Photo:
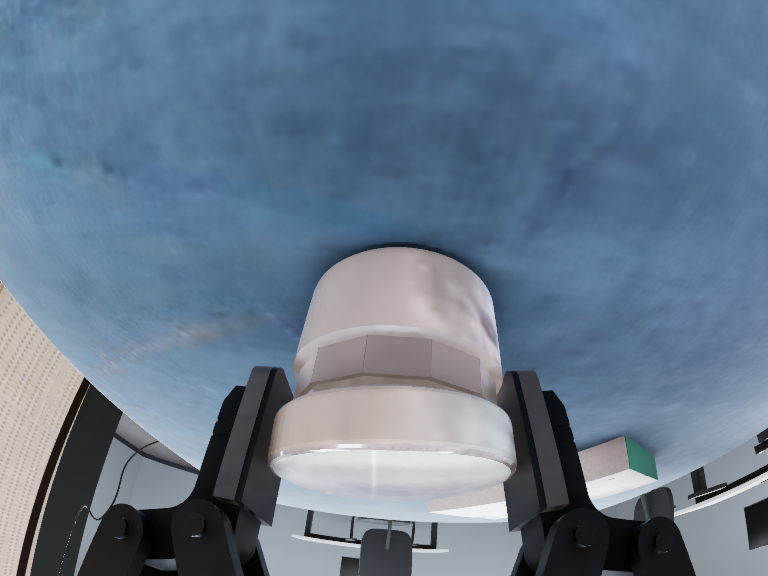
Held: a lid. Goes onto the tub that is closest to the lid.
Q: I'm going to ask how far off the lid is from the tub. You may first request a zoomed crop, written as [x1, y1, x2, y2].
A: [190, 206, 560, 576]
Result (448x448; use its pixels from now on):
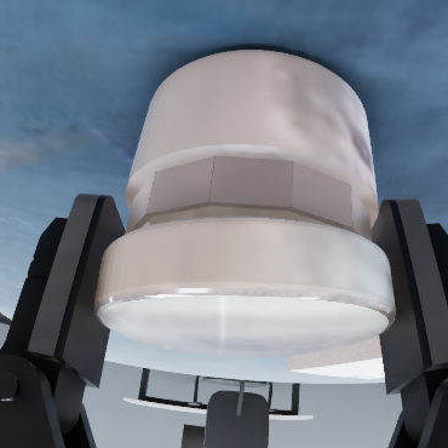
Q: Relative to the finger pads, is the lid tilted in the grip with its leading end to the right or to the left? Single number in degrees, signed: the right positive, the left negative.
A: 0
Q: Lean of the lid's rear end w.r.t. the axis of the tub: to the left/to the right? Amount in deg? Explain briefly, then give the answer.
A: Leading end at (245, 277)
10 mm back along its center line: (244, 323)
If it were straight, that would be at (241, 323)
The difference has a component of 2.7 px to the right
At about 5.1 px/mm, that's 2.7 / 5.1 = 0.5 mm
Its rear end leans asin(0.5 / 10) = 3° that way, so its leading end points to the left
So: 3 degrees right
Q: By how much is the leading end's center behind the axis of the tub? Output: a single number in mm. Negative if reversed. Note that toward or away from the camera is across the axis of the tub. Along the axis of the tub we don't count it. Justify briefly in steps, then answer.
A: Leading end at (245, 277), tub at (247, 260)
Gap along the axis ≈ 4.1 mm
Pushed straight on, it lands at (246, 259)
Its miss has a component of 1.3 px toward the viewer
Scale that way ≈ 1.7 px/mm
Offset = 1.3 / 1.7 = 0.8 mm
So: -0.8
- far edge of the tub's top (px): (244, 295)
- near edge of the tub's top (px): (251, 202)
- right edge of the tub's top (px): (368, 265)
